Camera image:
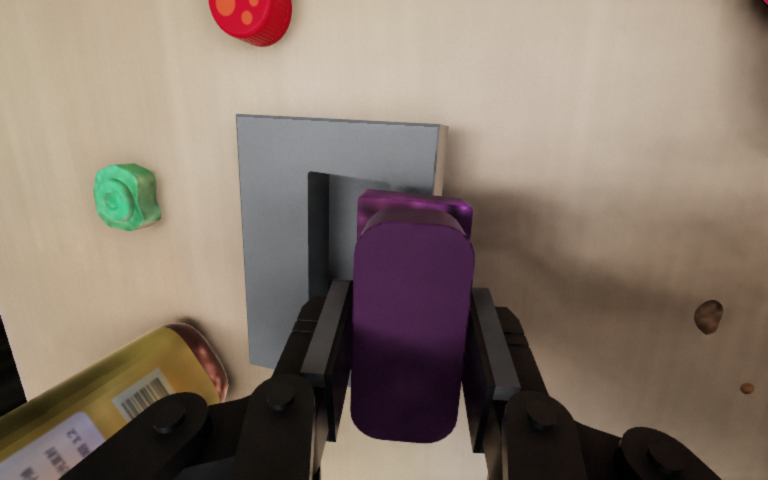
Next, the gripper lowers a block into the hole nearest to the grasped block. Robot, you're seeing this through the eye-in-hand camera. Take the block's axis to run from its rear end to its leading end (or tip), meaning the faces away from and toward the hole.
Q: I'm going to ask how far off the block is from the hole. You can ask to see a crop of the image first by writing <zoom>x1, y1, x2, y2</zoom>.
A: <zoom>230, 0, 660, 430</zoom>
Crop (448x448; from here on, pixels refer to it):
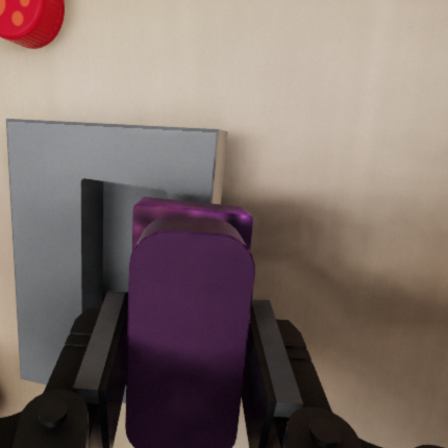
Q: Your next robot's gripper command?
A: Tilt the block's rear end 11° left, pivoting on its leading end. Move the block 28.4 mm left and 2.7 mm up in the image. Then push it straight in.
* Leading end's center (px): x=185, y=300
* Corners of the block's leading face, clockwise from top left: x=140, y=196, x=245, y=202, x=226, y=392, x=134, y=385
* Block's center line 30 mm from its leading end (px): x=185, y=346
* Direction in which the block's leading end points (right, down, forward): [0.07, -0.26, 0.96]
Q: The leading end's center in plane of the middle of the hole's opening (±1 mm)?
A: No
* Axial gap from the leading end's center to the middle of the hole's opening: 15.6 mm
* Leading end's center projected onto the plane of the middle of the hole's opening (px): x=194, y=283
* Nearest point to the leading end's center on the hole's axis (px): x=104, y=284
